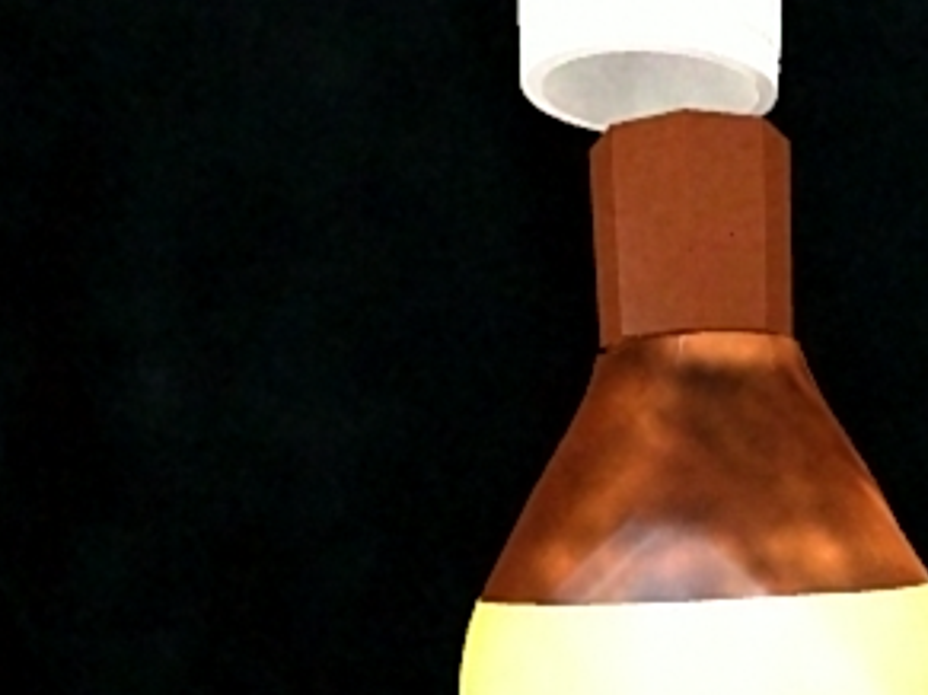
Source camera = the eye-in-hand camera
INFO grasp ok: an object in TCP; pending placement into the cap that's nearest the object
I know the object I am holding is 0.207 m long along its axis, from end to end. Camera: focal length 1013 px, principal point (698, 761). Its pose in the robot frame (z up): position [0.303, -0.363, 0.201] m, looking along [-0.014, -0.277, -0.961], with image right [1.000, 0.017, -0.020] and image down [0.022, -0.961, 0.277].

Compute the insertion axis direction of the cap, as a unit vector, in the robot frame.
[0.00, 1.00, -0.01]

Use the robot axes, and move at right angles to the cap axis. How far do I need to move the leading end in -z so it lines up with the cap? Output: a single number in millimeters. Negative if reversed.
-2
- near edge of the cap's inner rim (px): (648, 50)
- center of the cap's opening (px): (649, 95)
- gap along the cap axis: 4 mm
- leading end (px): (688, 146)

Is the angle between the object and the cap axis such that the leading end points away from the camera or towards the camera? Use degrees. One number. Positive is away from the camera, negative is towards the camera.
+1
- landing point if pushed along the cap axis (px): (689, 102)

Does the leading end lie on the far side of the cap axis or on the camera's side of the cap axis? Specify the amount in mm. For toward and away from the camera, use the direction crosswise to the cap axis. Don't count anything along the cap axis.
2 mm to the far side

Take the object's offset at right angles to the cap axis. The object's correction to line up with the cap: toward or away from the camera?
Toward

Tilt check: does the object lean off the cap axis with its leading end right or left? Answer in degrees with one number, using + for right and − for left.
-4
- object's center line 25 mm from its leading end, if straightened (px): (685, 373)

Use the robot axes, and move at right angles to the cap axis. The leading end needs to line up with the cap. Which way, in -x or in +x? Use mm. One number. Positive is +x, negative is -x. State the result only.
-4
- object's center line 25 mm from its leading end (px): (697, 372)

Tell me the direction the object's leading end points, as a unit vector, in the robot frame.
[-0.06, 1.00, -0.03]
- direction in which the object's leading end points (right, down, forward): [-0.04, -0.97, -0.25]
